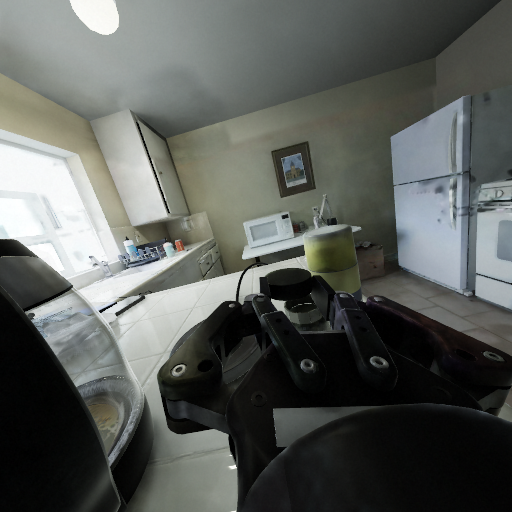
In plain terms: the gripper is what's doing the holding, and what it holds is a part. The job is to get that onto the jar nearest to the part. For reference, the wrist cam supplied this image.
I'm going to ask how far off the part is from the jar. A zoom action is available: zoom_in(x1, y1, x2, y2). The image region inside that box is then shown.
zoom_in(240, 260, 340, 360)
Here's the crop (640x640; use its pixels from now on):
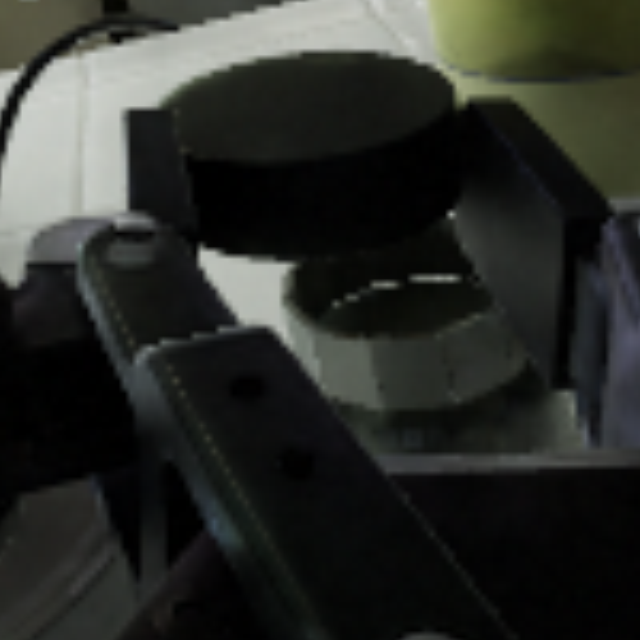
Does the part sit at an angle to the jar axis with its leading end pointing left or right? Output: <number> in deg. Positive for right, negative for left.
-5
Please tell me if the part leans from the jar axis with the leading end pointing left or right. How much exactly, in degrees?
Left, 5 degrees
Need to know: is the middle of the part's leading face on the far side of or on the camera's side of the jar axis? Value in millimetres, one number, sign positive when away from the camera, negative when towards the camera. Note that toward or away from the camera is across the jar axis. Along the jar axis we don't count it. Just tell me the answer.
-7.9
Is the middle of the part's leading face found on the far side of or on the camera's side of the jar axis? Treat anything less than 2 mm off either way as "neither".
Camera's side
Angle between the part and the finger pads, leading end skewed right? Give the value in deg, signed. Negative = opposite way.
+8
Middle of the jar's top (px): (402, 272)
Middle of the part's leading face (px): (309, 190)
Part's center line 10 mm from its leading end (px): (301, 127)
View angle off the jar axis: 61 degrees
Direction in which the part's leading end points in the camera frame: [0.17, 0.96, 0.24]
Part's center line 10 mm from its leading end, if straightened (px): (295, 128)
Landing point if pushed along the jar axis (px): (338, 310)
